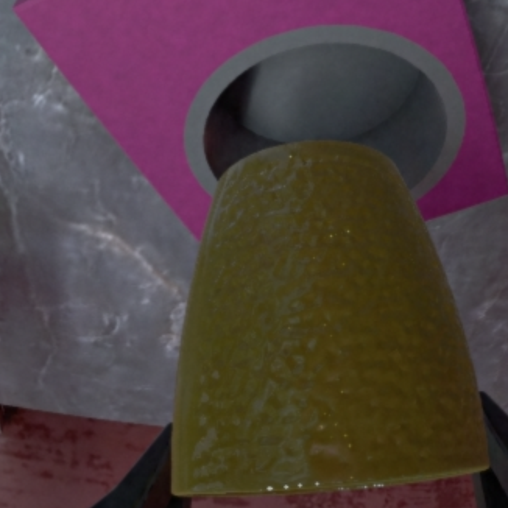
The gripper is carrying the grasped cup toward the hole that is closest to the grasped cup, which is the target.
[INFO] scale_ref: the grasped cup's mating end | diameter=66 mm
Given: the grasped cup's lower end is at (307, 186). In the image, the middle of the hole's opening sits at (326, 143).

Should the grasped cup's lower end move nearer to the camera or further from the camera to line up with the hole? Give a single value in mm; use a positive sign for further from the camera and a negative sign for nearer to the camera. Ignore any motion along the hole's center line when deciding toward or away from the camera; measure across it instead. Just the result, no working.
-1
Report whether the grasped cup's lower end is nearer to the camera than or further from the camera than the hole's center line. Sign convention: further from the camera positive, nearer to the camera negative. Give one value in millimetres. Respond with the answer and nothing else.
1
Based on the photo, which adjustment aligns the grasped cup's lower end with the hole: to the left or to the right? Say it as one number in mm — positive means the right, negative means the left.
7
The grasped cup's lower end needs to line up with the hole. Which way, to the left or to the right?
Right
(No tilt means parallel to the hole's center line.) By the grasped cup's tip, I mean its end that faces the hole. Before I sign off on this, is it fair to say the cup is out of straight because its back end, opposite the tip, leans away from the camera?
Yes
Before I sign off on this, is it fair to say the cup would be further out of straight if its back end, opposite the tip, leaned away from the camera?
Yes
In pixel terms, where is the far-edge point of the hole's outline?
(333, 220)
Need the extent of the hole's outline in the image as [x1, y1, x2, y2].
[203, 43, 447, 221]
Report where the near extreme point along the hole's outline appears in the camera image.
(316, 43)
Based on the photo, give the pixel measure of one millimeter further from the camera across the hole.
2.5
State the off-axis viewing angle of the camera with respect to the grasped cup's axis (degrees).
63 degrees
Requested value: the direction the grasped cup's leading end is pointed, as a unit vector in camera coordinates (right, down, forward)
[-0.02, -0.82, 0.57]
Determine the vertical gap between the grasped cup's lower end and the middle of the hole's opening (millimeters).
15 mm
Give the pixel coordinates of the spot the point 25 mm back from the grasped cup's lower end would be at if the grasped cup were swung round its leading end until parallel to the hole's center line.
(314, 261)
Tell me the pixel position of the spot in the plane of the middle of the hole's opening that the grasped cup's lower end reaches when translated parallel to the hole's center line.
(304, 147)
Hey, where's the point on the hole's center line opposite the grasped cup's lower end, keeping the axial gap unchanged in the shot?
(331, 181)
